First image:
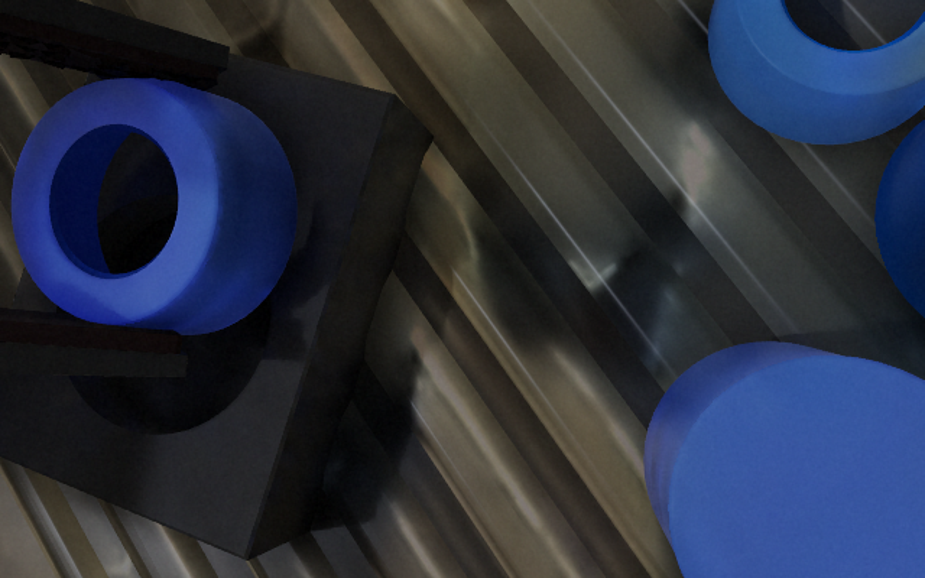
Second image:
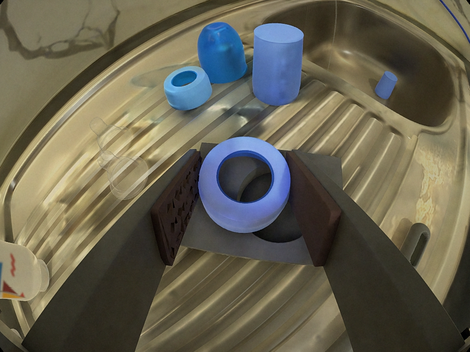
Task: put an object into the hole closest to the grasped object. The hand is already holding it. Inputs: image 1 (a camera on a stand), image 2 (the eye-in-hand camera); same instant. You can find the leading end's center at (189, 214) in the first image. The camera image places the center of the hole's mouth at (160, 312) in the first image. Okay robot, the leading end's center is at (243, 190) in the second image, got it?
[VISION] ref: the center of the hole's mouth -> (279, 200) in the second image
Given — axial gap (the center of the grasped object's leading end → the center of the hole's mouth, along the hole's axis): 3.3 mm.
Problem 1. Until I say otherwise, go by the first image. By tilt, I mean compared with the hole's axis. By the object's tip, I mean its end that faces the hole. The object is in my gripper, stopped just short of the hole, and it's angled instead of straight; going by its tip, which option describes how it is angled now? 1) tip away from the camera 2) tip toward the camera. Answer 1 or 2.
2

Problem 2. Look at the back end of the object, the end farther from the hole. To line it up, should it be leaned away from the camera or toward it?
Toward it

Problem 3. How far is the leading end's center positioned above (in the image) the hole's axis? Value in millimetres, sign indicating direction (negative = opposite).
19

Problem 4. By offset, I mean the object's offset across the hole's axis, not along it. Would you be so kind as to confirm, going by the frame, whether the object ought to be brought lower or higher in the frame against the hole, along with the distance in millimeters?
Lower, 19 mm

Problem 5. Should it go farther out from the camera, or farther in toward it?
Farther out from the camera, 3 mm.

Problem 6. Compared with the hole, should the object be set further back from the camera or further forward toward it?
Further back

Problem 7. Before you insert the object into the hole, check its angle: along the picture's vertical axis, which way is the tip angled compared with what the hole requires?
Up

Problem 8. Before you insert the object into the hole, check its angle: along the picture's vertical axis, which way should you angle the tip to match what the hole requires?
Down

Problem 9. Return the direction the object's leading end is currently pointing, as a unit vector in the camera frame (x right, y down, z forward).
[0.27, 0.01, 0.96]

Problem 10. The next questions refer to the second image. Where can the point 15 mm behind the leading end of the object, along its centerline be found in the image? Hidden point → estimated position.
(244, 180)

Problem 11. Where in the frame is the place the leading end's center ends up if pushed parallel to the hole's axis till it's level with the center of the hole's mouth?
(244, 192)

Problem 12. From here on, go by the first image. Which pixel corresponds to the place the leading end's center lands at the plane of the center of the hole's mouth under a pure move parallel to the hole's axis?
(199, 217)

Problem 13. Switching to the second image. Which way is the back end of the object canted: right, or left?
It's canted right.

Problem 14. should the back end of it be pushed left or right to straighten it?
left
